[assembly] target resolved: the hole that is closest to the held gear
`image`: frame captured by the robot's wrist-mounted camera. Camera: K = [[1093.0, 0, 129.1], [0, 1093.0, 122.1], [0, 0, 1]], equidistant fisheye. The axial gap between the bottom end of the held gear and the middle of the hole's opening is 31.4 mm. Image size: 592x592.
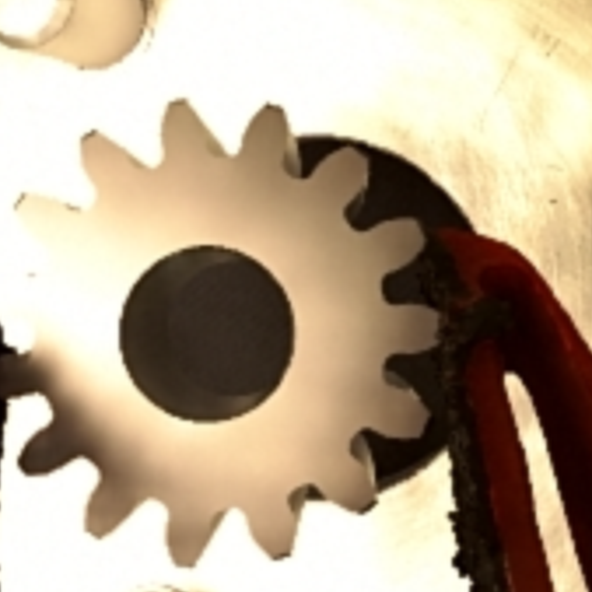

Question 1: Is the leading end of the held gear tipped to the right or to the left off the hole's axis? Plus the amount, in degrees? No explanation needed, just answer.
11.4 deg left
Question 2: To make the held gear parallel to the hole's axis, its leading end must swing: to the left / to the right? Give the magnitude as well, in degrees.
11.4 deg right
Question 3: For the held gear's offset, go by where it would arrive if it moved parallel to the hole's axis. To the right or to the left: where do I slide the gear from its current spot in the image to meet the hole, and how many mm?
To the right, 1.0 mm
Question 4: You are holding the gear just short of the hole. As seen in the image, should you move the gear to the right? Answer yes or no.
Yes
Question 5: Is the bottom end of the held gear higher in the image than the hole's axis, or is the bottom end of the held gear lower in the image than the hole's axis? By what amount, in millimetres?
2.7 mm higher
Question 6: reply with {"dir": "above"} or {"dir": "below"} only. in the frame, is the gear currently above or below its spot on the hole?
{"dir": "above"}
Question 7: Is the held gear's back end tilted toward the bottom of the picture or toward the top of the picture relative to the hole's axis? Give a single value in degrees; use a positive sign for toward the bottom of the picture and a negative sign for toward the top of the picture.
-5.5
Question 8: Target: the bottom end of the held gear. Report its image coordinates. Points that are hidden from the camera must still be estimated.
x=235, y=328
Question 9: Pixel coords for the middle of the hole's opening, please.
x=311, y=321
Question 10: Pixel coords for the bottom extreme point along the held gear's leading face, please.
x=231, y=517
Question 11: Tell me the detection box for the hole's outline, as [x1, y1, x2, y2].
[139, 137, 495, 500]
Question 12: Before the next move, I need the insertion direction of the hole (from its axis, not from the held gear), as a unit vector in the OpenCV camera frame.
[0.39, 0.06, 0.92]
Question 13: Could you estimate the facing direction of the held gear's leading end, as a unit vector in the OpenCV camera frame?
[0.20, 0.16, 0.97]
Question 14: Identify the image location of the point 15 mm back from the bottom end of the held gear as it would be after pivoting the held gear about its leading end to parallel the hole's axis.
x=189, y=345
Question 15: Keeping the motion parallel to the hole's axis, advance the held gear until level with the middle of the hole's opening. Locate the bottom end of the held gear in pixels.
x=304, y=302
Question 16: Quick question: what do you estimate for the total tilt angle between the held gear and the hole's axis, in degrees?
12.7
